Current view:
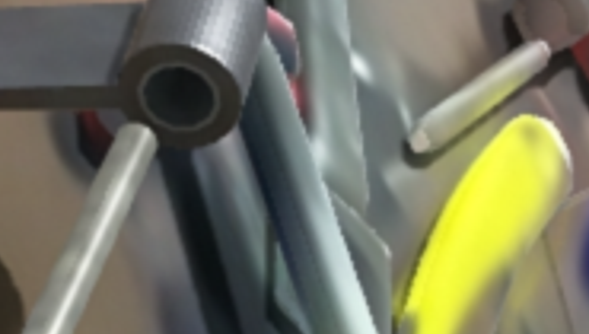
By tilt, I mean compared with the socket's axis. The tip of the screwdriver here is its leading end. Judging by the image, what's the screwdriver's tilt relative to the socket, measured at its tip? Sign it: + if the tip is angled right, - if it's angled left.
3°
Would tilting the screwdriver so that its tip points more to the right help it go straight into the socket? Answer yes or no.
no
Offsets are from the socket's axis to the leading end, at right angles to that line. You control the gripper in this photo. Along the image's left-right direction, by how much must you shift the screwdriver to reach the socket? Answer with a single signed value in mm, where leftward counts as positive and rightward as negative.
-3 mm
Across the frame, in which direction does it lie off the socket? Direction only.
left
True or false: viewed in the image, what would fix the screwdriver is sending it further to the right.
True
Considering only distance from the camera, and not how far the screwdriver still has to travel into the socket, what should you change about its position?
Move it closer to the camera
